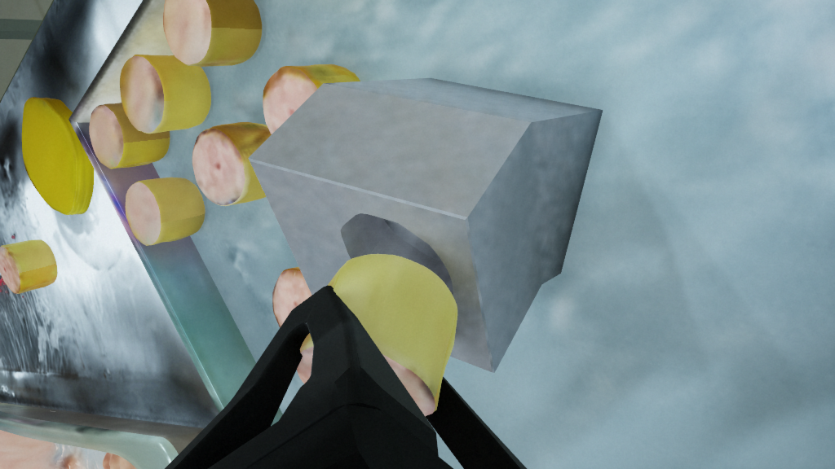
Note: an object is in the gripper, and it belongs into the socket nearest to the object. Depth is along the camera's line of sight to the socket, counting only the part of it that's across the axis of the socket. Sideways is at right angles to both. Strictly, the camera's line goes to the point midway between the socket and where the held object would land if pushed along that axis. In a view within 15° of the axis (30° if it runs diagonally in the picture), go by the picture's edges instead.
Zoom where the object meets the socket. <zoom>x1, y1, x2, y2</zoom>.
<zoom>260, 110, 530, 380</zoom>
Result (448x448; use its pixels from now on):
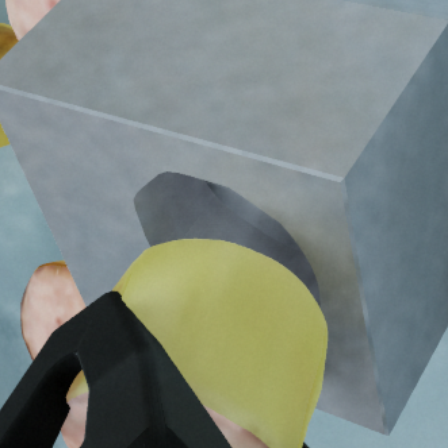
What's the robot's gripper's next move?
Swing the object's back end 12.3 degrees to the left and 8.5 degrees away from the viewer, pivoting on its leading end. Shift the object 4.8 mm to the left and 6.5 mm away from the viewer. Then slide it straight in.
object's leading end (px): (230, 298)
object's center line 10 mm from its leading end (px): (213, 344)
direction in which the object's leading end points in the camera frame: [0.26, -0.72, 0.65]
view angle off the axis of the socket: 60.4 degrees
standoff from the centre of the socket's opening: 10.4 mm
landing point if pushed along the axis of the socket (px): (260, 255)
